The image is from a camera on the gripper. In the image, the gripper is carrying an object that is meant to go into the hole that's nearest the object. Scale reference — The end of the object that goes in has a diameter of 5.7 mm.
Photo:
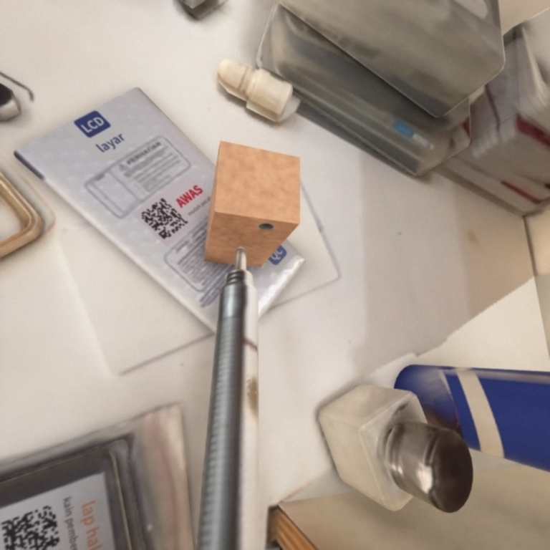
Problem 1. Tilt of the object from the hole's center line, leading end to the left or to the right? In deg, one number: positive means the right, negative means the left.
-1
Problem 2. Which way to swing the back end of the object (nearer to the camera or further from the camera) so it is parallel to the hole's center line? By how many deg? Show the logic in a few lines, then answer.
If it were straight, the object would be seen about 71° from end-on
It's seen about 47° from end-on
Its back end leans 71 - 47 = 24° nearer to the camera, so its leading end points further from the camera
So: Further, 24°
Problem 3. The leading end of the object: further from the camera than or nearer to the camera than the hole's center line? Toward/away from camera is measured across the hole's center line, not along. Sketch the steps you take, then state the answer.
Leading end at (241, 250), hole at (266, 226)
Gap along the axis ≈ 7.4 mm
Pushed straight in, it lands at (241, 236)
Its miss has a component of 10.9 px further from the camera
Scale that way ≈ 0.81 px/mm
Offset = 10.9 / 0.81 = 13.5 mm
So: Further
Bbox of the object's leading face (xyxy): [235, 246, 246, 253]
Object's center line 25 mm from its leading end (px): (239, 291)
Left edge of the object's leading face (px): (235, 250)
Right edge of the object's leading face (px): (246, 250)
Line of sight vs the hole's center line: 66°
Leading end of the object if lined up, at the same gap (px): (265, 241)
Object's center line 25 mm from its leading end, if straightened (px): (238, 299)
